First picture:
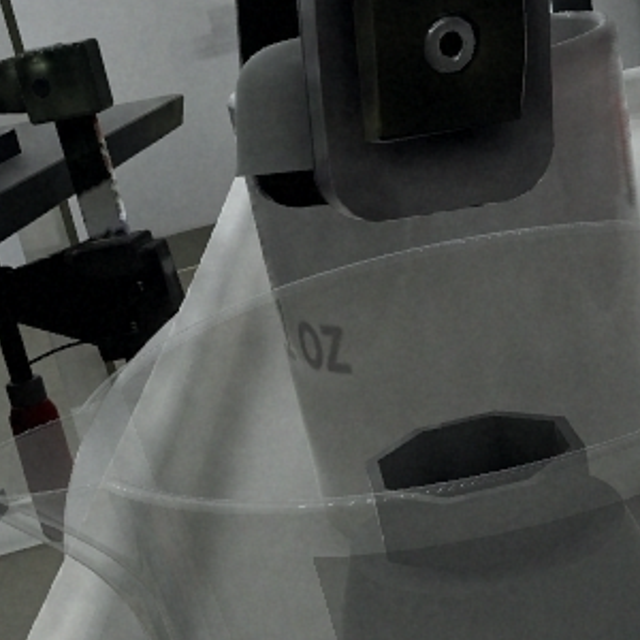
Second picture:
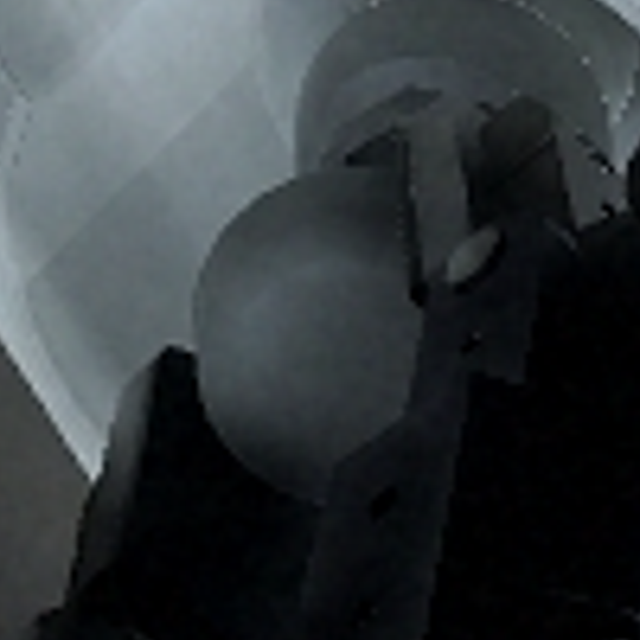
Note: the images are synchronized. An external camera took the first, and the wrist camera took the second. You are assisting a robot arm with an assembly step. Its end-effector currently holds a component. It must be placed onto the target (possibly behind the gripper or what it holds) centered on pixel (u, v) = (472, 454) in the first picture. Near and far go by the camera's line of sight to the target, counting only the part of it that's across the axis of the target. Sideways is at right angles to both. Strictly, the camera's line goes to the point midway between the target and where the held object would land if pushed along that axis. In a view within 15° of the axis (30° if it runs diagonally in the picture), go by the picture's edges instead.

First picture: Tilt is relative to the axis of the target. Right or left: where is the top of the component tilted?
right

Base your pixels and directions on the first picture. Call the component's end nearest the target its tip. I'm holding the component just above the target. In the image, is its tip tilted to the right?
No

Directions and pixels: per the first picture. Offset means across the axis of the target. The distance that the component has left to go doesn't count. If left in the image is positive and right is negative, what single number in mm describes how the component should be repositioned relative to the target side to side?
-3.4 mm

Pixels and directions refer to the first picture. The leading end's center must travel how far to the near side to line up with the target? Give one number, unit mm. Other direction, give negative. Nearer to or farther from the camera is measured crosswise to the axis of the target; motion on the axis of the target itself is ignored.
2.8

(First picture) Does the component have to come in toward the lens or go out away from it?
in

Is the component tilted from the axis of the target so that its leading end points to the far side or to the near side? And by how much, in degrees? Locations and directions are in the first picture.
10.0° to the near side
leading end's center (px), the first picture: [382, 161]
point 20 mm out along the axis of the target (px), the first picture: [439, 281]
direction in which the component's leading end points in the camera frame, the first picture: [0.10, 0.98, 0.19]
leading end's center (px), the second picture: [359, 319]
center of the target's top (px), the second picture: [418, 218]
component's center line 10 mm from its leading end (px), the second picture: [358, 371]
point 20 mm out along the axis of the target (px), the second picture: [381, 299]
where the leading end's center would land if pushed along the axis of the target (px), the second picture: [424, 182]
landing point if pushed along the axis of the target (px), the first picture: [440, 450]

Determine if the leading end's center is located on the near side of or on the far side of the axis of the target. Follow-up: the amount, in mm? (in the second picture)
4.3 mm to the near side
